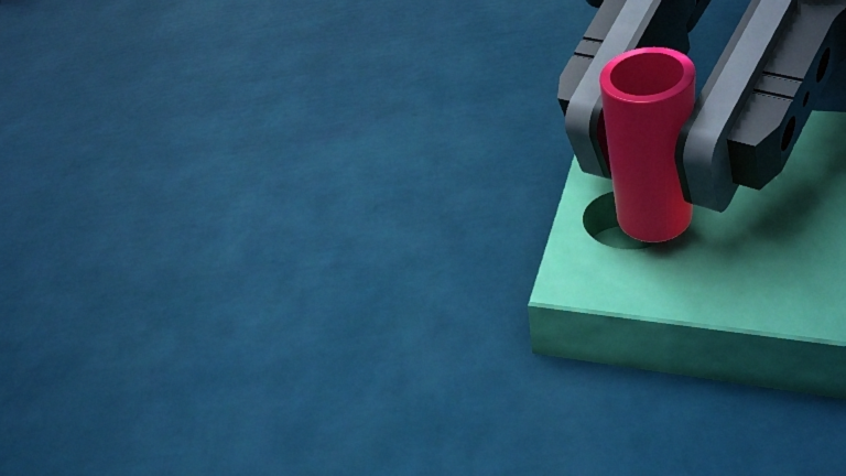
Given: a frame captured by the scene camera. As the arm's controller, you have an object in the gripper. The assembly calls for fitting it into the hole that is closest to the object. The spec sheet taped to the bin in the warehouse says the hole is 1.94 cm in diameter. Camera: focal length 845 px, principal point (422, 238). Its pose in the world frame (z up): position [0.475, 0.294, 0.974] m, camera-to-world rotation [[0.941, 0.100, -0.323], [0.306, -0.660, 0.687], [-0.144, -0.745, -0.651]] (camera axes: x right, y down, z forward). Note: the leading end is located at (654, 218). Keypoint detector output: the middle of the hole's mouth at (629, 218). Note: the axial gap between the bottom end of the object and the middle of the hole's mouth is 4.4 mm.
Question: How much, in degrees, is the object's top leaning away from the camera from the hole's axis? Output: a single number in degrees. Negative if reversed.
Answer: -5

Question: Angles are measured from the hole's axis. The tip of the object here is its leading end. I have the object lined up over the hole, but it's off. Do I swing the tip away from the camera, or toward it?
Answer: Toward the camera.

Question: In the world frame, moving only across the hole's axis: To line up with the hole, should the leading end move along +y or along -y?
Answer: +y

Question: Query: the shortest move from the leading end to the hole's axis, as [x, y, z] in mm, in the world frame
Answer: [-5.4, 4.4, 0.0]

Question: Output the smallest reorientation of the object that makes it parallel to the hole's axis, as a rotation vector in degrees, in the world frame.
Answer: [-5, 3, 0]

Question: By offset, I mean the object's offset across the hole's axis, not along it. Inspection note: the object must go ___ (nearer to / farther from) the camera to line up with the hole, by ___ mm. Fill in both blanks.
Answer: Farther from, 5 mm

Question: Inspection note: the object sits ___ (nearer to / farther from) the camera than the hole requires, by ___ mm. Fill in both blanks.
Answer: Nearer to, 5 mm

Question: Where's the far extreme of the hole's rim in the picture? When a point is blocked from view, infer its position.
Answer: (630, 189)

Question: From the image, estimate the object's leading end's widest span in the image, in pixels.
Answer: 75 px

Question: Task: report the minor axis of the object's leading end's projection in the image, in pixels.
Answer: 51 px

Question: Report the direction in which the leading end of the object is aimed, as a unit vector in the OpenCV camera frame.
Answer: [0.23, 0.69, 0.69]

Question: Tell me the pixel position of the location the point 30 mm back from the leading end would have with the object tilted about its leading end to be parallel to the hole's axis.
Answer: (660, 90)

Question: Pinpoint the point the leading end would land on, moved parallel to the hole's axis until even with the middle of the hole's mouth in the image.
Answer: (653, 234)
